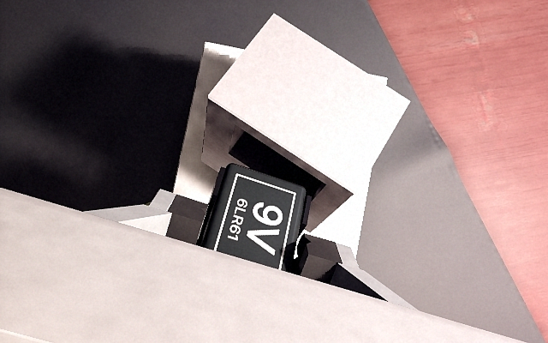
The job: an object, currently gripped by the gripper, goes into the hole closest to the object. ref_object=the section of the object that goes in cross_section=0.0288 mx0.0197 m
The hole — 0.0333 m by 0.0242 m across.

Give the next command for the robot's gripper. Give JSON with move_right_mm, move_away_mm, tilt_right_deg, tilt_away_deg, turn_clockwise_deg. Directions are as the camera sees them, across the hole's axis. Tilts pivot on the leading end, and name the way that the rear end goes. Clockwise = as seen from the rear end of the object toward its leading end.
{"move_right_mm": -0.1, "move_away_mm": 0.0, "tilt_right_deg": -17, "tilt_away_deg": 16, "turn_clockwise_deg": -1}
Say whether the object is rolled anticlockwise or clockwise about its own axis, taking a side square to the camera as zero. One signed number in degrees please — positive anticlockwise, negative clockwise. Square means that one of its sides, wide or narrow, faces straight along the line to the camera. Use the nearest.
-7
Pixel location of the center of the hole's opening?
(273, 167)
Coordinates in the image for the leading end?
(261, 186)
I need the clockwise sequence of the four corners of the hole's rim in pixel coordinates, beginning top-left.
(234, 124), (326, 184), (307, 205), (228, 153)
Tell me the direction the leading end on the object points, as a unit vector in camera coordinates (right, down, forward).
[0.19, -0.79, 0.58]
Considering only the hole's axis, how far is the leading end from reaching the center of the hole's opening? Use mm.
8 mm
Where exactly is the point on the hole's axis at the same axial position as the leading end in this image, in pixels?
(261, 186)
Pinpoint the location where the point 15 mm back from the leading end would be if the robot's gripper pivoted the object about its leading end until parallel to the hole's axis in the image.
(235, 224)
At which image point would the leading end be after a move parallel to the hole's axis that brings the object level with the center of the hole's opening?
(273, 168)
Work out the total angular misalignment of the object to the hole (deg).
23
